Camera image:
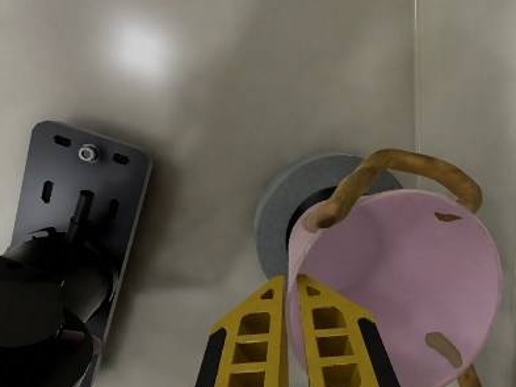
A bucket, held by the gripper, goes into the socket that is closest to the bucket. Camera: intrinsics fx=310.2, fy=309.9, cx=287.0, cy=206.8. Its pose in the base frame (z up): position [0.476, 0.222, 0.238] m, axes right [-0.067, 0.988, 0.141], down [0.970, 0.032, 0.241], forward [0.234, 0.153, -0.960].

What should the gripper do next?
Tilt the bucket's tail end 4.8 degrees toward the bottom of the picture, pivoting on its leading end. Shift the bucket 3 mm right and 4 mm toward the top of the picture. Then push it straight in.

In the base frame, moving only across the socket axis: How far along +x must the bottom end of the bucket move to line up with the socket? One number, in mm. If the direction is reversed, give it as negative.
-4

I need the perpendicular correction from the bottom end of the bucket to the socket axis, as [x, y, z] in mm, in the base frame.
[-4.4, 2.6, 0.0]

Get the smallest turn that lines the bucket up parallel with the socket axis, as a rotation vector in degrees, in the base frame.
[0, 5, 0]
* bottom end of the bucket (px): [335, 246]
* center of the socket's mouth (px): [337, 237]
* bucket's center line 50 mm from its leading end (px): [363, 271]
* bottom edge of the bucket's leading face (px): [335, 291]
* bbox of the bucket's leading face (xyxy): [288, 198, 381, 291]
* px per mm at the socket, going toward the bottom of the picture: 1.3
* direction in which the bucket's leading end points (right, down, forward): [-0.15, -0.16, 0.98]
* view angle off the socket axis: 26.1 degrees
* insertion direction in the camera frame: [-0.14, -0.24, 0.96]
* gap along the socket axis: 6 mm
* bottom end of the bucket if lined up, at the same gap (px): [340, 240]
